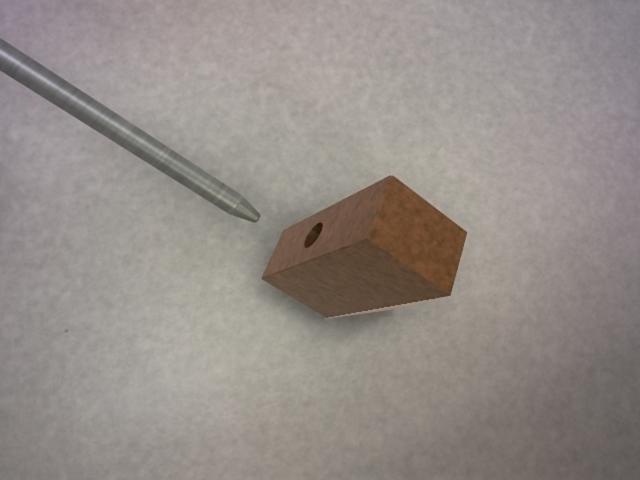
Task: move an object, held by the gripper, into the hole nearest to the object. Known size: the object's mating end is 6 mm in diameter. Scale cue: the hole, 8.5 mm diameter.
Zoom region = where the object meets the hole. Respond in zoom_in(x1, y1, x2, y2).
zoom_in(150, 140, 360, 350)
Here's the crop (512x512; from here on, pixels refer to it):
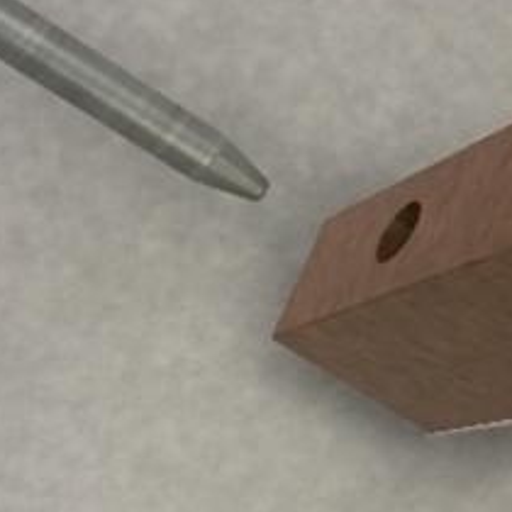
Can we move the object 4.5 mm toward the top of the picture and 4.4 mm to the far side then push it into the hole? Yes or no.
Yes. It's already straight, so go ahead.
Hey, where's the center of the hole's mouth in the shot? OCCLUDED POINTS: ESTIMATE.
[398, 232]
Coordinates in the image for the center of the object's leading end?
[263, 192]
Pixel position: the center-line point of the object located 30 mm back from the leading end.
[15, 34]
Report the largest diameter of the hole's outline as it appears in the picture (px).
72 px
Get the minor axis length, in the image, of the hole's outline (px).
25 px
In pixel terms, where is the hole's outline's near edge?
[409, 238]
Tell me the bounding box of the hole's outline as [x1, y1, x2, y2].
[376, 201, 421, 263]
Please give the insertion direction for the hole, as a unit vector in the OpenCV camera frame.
[0.78, 0.51, 0.36]
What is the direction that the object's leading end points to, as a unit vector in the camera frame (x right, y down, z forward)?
[0.78, 0.51, 0.36]
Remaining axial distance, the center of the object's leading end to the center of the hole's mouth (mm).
17.1 mm
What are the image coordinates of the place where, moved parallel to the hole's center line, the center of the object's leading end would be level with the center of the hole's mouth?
[387, 272]
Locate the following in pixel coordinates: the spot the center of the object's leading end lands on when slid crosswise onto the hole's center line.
[278, 152]
